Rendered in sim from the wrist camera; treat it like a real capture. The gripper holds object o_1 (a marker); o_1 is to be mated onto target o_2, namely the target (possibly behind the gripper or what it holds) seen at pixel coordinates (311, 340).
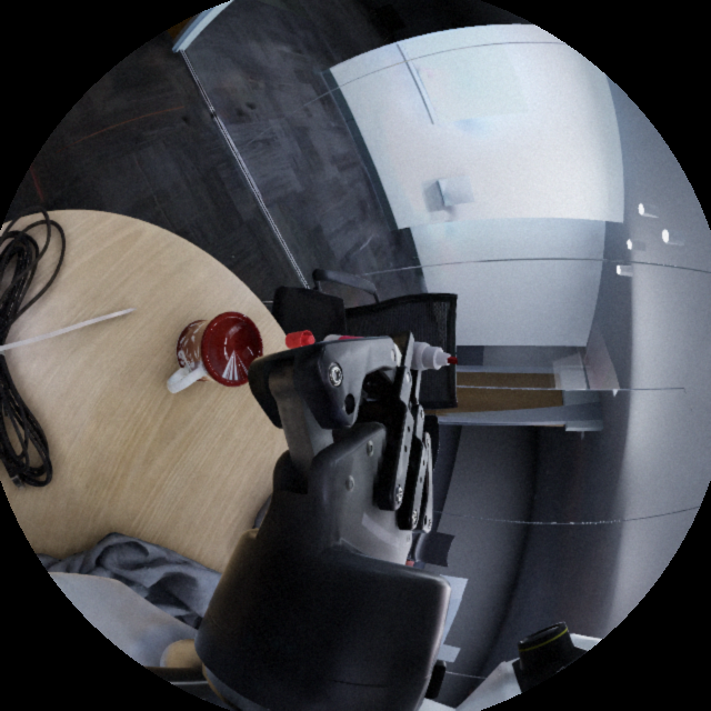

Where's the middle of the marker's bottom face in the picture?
(330, 345)

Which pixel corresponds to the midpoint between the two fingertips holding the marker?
(402, 349)

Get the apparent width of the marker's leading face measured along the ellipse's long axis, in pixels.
22

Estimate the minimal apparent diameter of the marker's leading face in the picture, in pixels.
17

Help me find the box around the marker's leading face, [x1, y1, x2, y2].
[321, 334, 338, 356]

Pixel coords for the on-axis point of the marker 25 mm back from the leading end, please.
(350, 347)

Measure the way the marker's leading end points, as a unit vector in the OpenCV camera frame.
[-0.68, -0.10, 0.72]

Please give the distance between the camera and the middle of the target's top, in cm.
23.7 cm

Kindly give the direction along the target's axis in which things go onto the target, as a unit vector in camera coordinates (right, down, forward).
[-0.86, 0.00, 0.52]

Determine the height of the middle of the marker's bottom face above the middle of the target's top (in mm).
26

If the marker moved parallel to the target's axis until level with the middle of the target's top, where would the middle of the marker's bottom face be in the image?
(307, 346)

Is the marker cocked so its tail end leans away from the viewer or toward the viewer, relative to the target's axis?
toward

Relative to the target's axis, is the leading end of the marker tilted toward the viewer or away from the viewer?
away

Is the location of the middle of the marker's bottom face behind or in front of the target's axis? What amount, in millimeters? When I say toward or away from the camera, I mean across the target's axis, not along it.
6 mm in front

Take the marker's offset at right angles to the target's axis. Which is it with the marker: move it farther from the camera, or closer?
Move it farther from the camera, 6 mm.

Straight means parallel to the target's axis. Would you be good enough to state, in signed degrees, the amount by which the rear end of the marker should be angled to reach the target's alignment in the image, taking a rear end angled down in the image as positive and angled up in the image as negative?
-5°
